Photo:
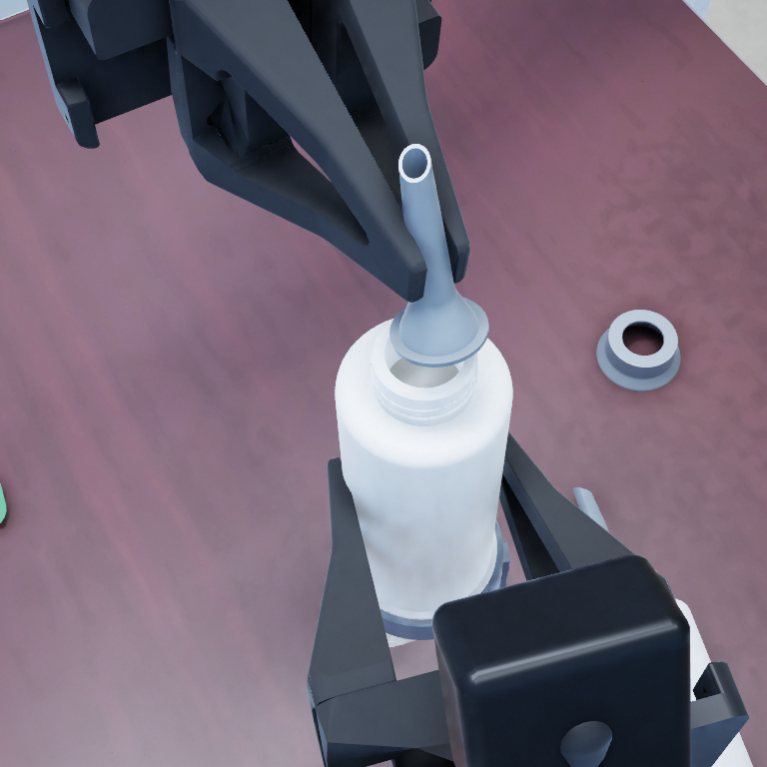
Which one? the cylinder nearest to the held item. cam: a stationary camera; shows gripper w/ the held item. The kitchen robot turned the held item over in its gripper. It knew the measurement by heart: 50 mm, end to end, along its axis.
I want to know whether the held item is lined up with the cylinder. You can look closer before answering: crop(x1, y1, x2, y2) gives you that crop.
crop(280, 70, 650, 440)
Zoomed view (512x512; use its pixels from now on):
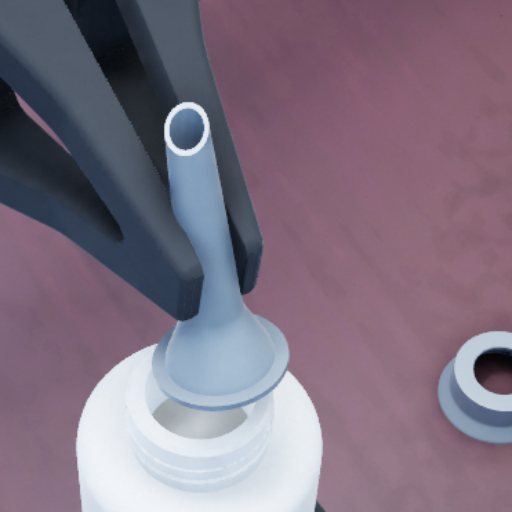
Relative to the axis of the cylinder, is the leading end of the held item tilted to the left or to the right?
right
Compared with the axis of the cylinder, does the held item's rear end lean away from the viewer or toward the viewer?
away
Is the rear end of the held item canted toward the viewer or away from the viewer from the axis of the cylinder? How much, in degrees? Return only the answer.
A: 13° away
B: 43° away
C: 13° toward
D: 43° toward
A
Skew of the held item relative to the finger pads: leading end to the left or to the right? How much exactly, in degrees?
right, 1°
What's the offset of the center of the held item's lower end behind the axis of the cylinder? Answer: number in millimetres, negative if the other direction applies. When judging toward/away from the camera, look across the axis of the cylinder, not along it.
-0.6
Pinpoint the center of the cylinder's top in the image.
(200, 391)
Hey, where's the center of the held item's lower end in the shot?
(220, 361)
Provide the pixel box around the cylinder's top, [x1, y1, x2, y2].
[126, 329, 274, 454]
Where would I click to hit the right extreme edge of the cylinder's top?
(274, 391)
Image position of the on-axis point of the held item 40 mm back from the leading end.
(192, 168)
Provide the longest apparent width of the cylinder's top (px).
148 px
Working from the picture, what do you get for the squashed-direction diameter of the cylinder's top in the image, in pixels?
124 px
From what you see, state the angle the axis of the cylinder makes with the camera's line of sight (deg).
32°
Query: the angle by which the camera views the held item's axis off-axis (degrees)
46°
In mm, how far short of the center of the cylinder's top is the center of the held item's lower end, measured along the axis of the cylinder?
9.9 mm
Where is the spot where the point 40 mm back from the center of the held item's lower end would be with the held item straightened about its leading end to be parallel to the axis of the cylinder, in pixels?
(223, 210)
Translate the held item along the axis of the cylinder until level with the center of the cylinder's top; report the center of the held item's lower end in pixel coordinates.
(220, 394)
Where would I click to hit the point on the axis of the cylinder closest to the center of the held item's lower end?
(200, 358)
